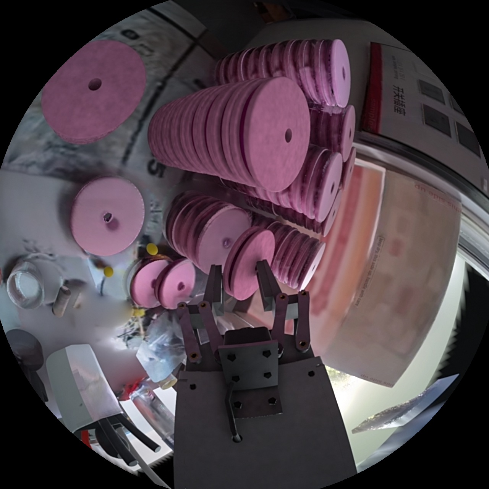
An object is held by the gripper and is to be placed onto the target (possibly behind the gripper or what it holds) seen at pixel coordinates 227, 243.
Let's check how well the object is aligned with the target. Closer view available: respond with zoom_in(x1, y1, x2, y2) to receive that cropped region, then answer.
zoom_in(170, 160, 330, 320)
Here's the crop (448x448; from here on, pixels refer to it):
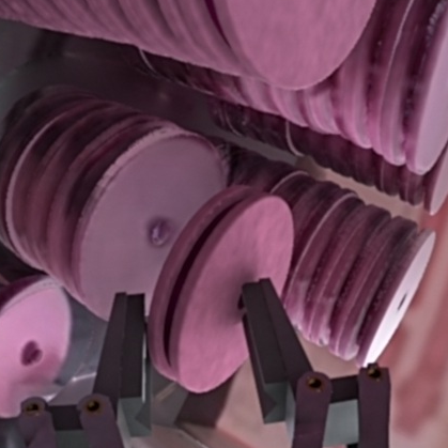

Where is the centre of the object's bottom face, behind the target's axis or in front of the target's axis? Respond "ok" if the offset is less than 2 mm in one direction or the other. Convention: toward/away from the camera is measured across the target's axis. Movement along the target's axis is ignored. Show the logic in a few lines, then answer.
Leading end at (213, 283), target at (161, 233)
Gap along the axis ≈ 24.8 mm
Pushed straight on, it lands at (171, 258)
Its miss has a component of 20.9 px away from the viewer
Scale that way ≈ 1.26 px/mm
Offset = 20.9 / 1.26 = 16.6 mm
So: Behind

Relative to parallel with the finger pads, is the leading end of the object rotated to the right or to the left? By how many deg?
Left, 49°

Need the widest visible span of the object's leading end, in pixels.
206 px

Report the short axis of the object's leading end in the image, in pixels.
91 px

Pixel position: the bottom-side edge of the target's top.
(109, 322)

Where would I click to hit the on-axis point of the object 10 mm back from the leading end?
(232, 292)

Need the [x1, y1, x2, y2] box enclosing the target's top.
[79, 133, 226, 323]

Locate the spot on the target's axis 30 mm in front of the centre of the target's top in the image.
(216, 264)

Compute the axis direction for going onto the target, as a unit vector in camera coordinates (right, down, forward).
[-0.76, -0.41, 0.50]

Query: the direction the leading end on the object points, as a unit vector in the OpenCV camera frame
[-0.82, -0.33, 0.47]

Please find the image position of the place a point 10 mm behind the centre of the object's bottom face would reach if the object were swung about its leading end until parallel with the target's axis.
(231, 294)
